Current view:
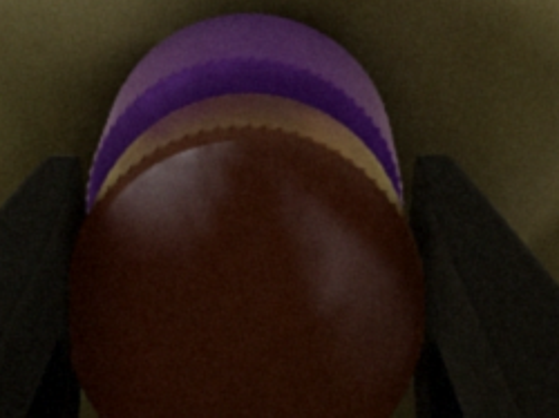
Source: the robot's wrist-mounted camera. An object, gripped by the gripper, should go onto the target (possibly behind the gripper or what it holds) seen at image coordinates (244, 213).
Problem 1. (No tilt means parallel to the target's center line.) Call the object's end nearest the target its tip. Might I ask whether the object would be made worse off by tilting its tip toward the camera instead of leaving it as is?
No
